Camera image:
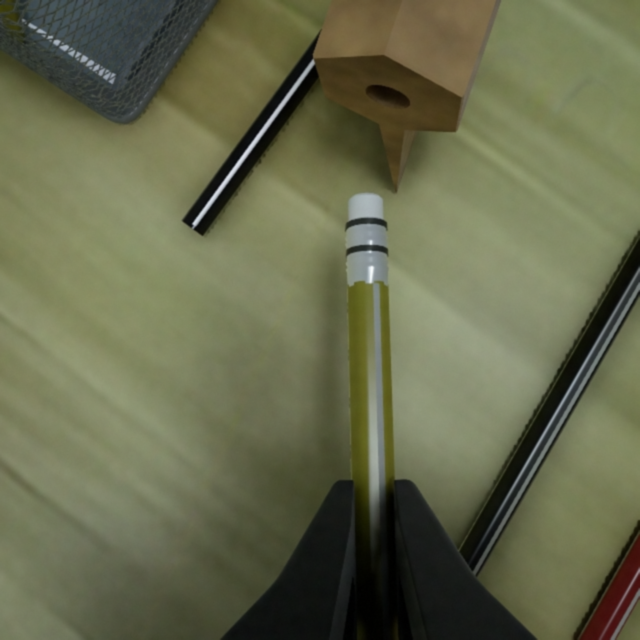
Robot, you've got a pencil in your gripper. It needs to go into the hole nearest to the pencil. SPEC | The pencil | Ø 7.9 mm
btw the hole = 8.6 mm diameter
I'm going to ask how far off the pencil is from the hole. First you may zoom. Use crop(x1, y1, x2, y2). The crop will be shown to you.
crop(190, 40, 540, 390)
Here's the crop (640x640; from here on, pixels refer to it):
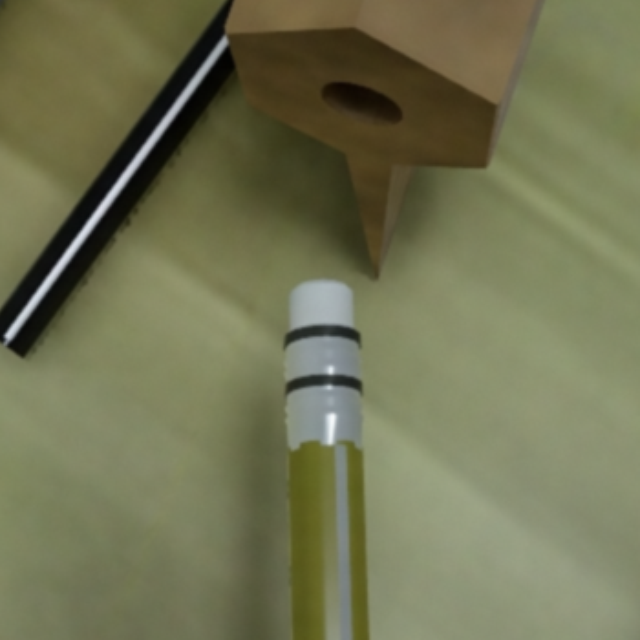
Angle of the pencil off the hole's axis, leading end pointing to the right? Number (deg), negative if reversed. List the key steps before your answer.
Leading end at (320, 289)
30 mm back along its center line: (328, 576)
If it were straight, that would be at (227, 563)
The difference has a component of 97.8 px to the right
At about 9.9 px/mm, that's 97.8 / 9.9 = 9.9 mm
Its tail end leans asin(9.9 / 30) = 19° that way, so its leading end points to the left
=> -19
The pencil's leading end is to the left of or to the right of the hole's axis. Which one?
right
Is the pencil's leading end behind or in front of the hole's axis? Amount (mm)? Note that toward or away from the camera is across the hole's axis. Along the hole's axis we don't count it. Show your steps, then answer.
Leading end at (320, 289), hole at (361, 104)
Gap along the axis ≈ 17.8 mm
Pushed straight in, it lands at (375, 128)
Its miss has a component of 18.5 px away from the viewer
Scale that way ≈ 3.89 px/mm
Offset = 18.5 / 3.89 = 4.8 mm
=> 4.8 mm behind
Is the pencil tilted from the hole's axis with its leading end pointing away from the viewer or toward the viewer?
away
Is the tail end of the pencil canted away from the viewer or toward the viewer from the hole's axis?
toward
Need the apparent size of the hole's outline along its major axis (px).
85
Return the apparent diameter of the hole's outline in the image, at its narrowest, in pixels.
35
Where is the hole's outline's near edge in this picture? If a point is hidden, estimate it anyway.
(367, 87)
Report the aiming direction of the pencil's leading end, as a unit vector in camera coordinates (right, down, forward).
[-0.01, -0.98, 0.18]
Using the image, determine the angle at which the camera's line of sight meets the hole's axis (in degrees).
68
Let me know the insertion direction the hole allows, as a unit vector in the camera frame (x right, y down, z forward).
[0.32, -0.95, 0.03]
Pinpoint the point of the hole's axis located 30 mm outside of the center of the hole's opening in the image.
(265, 386)
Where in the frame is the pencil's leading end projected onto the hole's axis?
(304, 271)
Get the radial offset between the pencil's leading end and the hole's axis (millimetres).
5.2
